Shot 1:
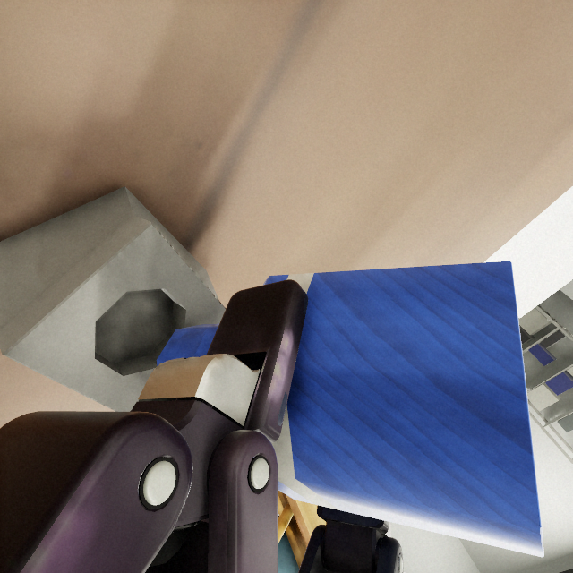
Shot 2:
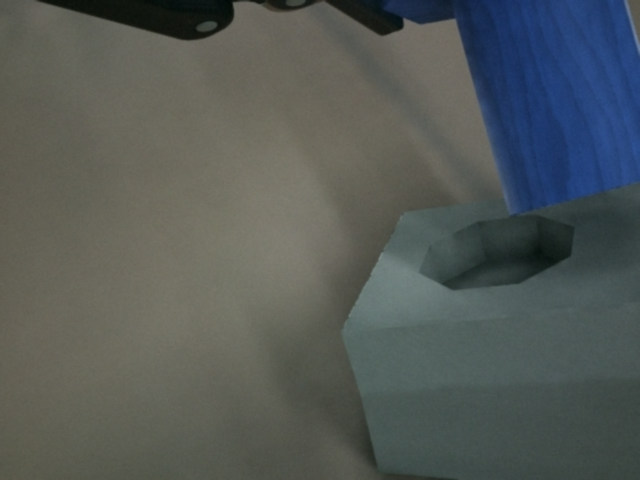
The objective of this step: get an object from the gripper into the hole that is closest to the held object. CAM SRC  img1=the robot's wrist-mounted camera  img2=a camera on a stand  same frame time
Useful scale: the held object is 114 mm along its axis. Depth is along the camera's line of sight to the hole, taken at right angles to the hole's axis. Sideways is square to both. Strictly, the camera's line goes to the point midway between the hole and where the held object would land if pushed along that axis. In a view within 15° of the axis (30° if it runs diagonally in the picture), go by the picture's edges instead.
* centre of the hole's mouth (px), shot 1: (144, 332)
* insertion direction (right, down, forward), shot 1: [-0.70, -0.29, 0.65]
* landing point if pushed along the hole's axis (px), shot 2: (599, 234)
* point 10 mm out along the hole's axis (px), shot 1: (155, 342)
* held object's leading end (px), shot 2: (591, 194)
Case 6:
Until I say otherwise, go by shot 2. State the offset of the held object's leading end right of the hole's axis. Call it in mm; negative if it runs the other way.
23
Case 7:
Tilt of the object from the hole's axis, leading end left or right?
right
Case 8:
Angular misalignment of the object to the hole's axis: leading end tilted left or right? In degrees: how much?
right, 3.7 deg
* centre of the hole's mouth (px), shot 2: (496, 250)
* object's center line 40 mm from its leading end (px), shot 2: (543, 19)
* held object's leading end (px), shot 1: (193, 366)
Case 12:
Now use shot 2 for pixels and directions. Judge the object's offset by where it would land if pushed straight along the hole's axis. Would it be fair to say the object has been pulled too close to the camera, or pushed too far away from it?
pulled
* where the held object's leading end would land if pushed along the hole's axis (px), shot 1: (181, 356)
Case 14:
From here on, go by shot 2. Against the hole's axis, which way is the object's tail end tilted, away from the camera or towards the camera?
away
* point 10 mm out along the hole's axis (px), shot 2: (487, 211)
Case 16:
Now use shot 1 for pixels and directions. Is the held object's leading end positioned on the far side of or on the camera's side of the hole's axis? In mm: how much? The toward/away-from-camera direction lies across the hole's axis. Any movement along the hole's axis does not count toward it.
far side, 23 mm
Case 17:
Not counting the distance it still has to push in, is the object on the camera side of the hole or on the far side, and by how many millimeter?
On the far side, 23 mm.
